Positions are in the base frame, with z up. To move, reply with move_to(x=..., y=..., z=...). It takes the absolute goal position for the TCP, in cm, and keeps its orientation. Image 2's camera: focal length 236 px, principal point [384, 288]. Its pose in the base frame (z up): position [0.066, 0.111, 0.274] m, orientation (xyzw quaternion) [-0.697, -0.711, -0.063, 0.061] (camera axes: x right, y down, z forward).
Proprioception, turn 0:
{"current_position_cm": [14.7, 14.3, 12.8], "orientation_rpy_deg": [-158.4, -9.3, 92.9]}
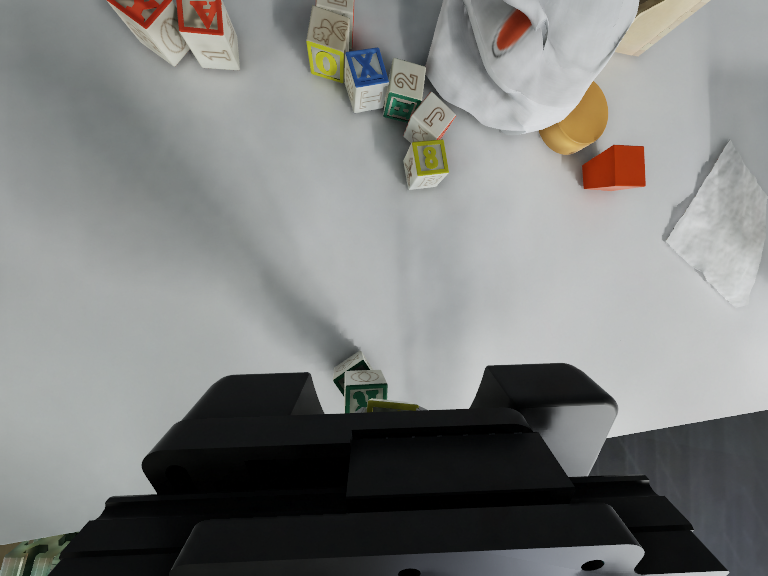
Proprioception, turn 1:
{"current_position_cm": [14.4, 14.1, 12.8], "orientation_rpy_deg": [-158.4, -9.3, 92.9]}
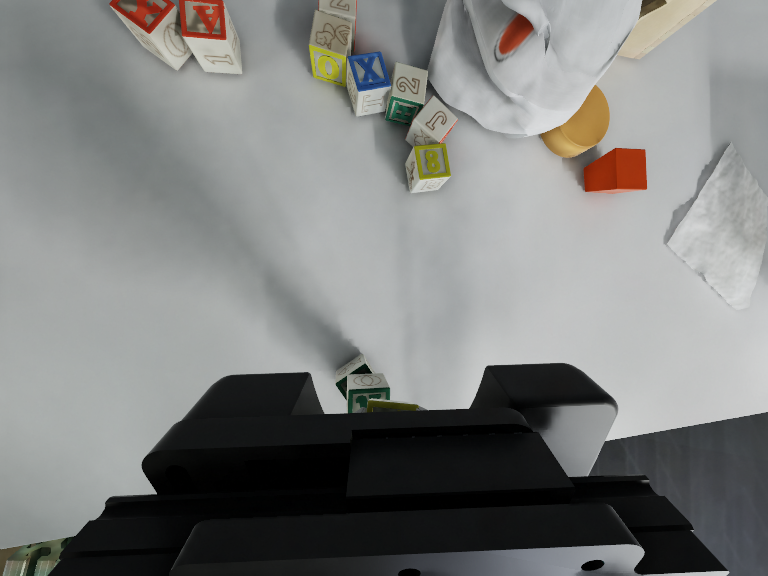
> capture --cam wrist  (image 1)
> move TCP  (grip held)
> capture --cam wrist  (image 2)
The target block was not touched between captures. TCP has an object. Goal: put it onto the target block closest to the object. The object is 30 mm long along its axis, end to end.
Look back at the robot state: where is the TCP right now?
[14.4, 14.1, 12.8]

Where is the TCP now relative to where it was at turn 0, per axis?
[-0.3, -0.2, 0.0]

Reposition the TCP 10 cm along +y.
move_to(x=14.4, y=24.1, z=12.8)

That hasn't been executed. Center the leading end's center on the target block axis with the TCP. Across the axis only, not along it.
move_to(x=13.9, y=12.8, z=12.8)

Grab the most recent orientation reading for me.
[-158.4, -9.3, 92.9]
